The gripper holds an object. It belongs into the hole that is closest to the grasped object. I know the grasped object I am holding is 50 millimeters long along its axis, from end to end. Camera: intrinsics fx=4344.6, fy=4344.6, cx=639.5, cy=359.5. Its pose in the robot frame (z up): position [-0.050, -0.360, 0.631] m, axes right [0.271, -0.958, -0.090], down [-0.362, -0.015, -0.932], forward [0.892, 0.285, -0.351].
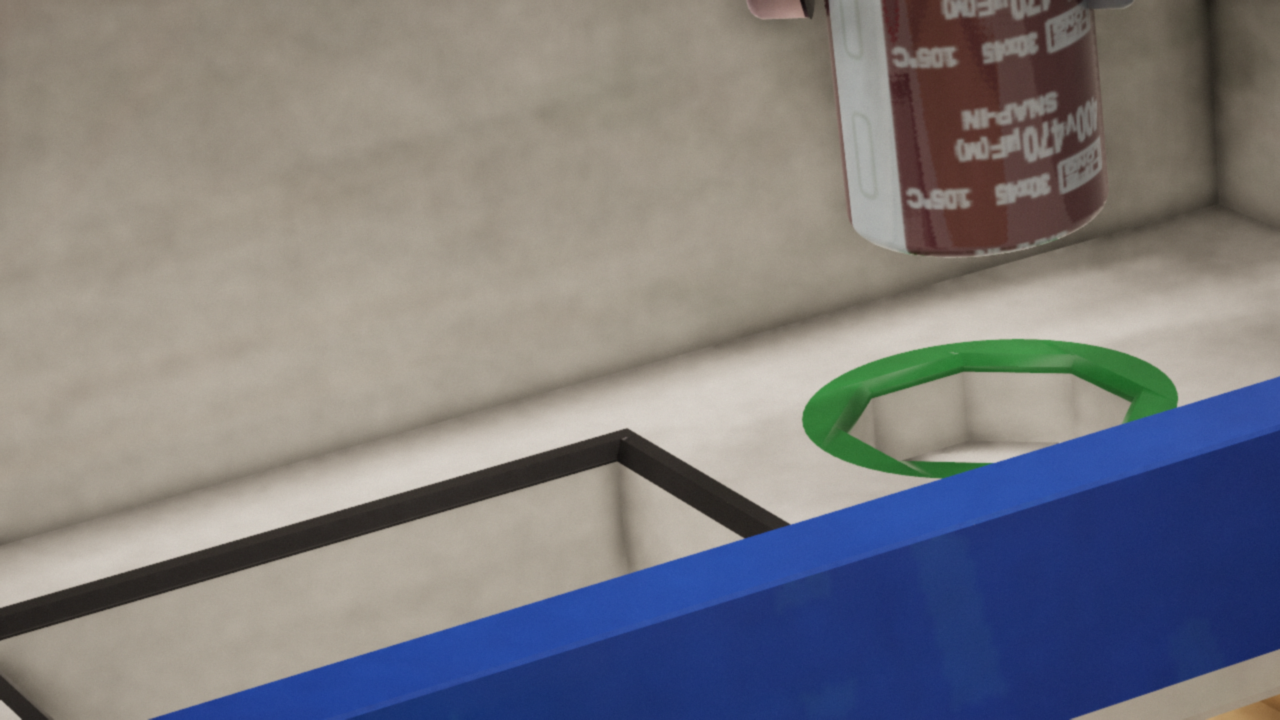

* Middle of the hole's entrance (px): (988, 406)
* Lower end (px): (978, 212)
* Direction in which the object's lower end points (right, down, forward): [0.12, 0.92, 0.38]
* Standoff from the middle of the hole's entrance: 22.6 mm
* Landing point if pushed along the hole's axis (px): (990, 393)

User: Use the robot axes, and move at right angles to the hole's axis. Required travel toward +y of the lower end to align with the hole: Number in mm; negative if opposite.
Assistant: -0.6

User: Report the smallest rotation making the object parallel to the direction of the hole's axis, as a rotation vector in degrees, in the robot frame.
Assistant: [1, 2, 0]

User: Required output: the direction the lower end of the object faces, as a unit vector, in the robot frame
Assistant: [0.04, -0.02, -1.00]

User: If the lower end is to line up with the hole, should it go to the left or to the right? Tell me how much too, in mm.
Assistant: Left, 0.3 mm

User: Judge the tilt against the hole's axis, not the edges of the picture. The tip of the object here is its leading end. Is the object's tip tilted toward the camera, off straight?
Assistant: No.

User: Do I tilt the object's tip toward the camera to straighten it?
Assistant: Yes.

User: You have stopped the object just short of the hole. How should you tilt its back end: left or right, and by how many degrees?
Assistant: Right, 2°

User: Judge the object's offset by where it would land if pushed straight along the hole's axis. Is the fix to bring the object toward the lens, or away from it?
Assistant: Toward the lens, 4.0 mm.

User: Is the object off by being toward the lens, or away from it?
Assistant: Away from the lens, 4.0 mm.
